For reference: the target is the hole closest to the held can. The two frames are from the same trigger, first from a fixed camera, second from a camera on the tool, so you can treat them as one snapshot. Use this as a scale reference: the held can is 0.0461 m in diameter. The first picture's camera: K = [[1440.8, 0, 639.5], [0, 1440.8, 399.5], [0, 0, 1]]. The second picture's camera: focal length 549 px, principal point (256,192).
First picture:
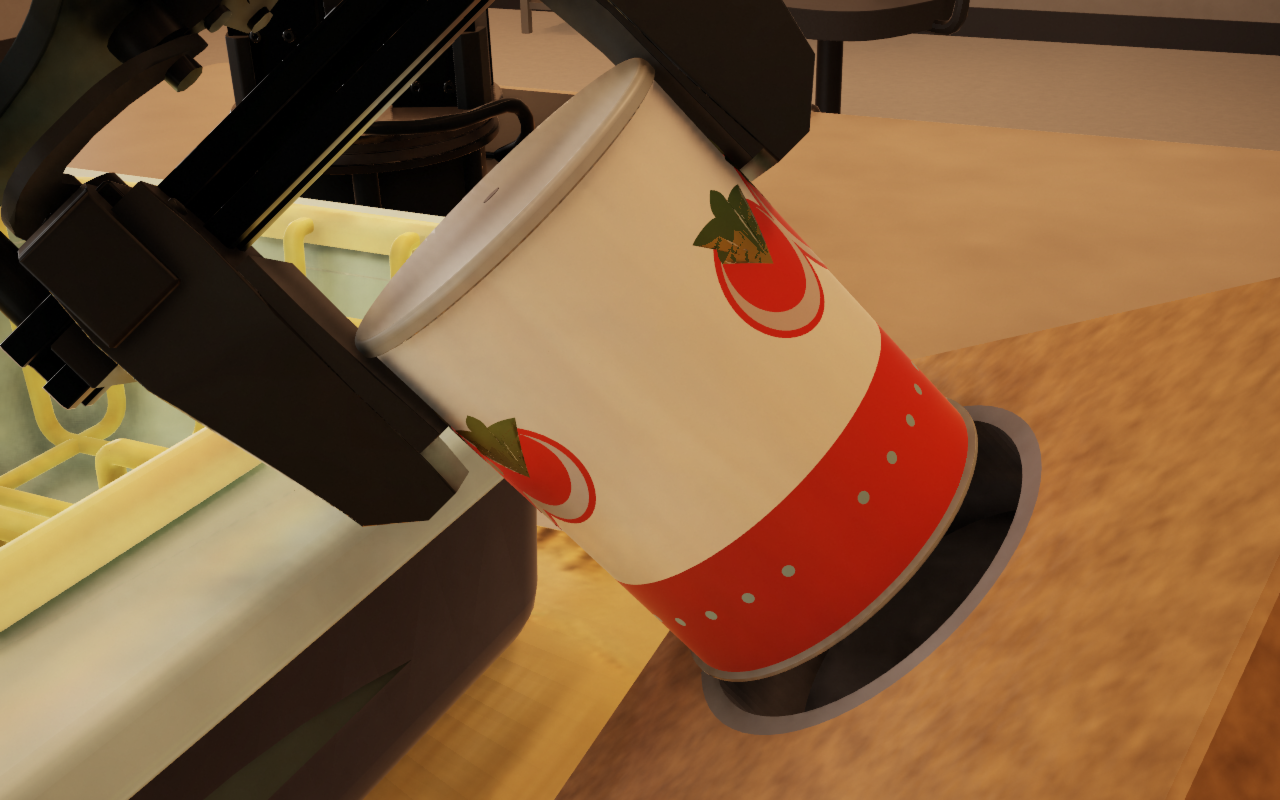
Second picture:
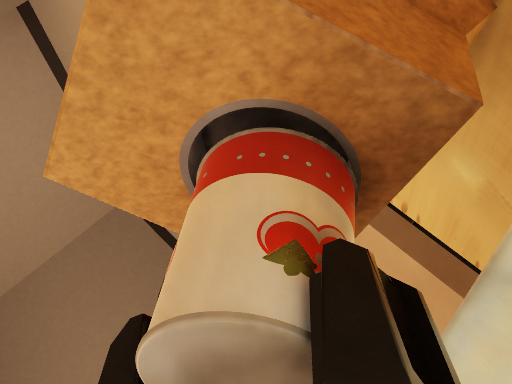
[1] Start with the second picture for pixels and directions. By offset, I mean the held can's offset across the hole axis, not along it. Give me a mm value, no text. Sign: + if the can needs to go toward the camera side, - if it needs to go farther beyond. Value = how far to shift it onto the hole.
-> 2
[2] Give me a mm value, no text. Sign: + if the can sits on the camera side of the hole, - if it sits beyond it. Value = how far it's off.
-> -2
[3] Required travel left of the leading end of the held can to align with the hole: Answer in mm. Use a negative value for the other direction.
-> +3
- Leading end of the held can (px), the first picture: (827,533)
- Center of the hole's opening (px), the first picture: (860,560)
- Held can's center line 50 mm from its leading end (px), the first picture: (549,254)
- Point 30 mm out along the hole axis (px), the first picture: (701,395)
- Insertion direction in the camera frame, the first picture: [0.67, 0.68, 0.29]
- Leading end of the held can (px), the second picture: (275,192)
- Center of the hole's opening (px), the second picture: (268,176)
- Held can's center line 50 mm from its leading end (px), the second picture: (249,346)
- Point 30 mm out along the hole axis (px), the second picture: (252,255)
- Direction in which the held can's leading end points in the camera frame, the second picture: [0.14, -0.67, 0.72]
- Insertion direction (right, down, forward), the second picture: [0.15, -0.68, 0.72]
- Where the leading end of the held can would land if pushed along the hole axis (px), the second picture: (277,183)
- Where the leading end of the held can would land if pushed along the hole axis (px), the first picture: (847,554)
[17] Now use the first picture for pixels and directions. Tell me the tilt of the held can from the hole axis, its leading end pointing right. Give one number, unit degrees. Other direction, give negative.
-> +1
